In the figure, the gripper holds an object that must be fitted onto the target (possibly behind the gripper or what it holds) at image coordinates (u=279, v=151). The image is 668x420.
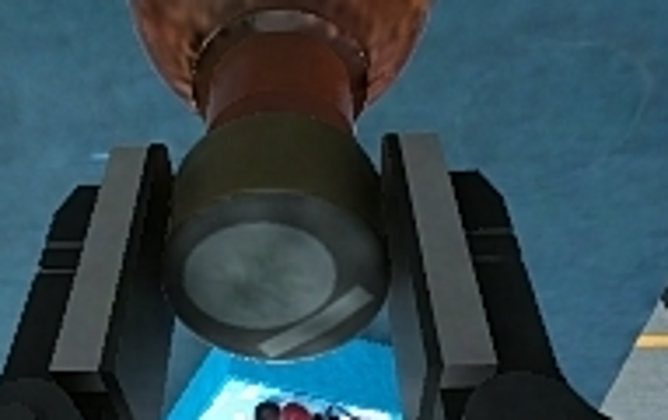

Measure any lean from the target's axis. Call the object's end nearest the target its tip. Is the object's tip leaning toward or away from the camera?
It's leaning away from the camera.

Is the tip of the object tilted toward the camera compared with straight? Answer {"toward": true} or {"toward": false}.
{"toward": false}

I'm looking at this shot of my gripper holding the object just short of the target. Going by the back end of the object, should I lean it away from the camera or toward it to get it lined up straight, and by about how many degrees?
Away from the camera, 10°

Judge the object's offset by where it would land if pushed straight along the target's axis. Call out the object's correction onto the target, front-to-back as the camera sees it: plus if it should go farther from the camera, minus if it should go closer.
+2.5 mm

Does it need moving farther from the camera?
Yes.

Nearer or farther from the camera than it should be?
nearer
